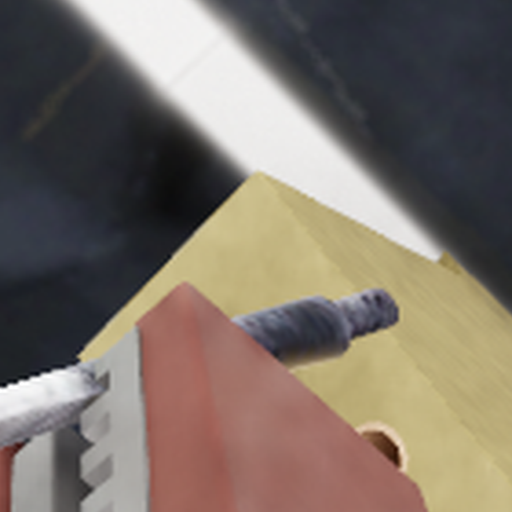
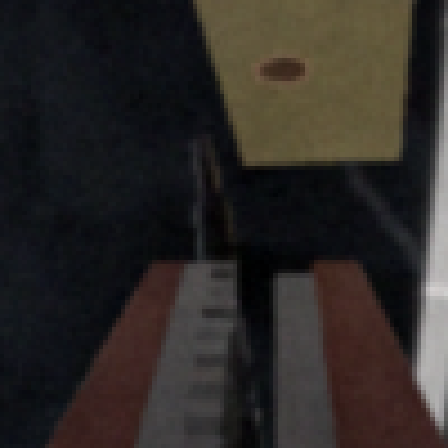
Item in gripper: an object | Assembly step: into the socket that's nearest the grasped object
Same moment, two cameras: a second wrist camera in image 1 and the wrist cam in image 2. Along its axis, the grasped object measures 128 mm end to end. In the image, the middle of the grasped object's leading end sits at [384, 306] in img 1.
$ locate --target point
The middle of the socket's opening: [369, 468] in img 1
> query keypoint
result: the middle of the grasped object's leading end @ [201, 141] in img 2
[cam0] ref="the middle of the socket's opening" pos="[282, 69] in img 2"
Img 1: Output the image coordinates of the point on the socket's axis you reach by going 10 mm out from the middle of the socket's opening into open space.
[298, 445]

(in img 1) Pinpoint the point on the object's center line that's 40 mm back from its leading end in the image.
[77, 411]

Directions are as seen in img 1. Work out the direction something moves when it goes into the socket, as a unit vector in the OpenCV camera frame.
[0.44, 0.21, 0.87]

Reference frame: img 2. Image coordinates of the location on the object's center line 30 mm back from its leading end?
[241, 374]

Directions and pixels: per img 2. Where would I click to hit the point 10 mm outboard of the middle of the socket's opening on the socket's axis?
[283, 154]

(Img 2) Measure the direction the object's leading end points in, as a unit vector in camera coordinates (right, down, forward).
[-0.18, -0.87, 0.46]

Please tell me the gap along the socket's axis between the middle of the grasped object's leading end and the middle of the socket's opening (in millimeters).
5 mm

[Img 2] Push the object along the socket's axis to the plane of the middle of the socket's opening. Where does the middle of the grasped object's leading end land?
[202, 98]

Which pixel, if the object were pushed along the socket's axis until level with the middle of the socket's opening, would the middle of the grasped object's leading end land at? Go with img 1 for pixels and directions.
[419, 323]

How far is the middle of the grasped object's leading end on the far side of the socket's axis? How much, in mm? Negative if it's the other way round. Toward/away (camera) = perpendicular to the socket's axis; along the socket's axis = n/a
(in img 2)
6

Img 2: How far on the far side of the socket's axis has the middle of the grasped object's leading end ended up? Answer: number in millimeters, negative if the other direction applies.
6

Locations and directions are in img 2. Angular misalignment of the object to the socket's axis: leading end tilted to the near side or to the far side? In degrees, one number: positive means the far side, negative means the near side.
19

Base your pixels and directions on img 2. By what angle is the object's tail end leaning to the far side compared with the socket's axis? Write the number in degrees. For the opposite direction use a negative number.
-19

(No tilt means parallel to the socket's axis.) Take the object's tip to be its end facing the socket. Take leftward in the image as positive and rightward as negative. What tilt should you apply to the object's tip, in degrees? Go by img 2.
-9°

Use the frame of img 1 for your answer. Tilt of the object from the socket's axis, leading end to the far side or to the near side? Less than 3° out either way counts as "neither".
far side

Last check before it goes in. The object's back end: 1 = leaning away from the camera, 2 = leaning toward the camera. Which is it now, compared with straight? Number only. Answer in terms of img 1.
2
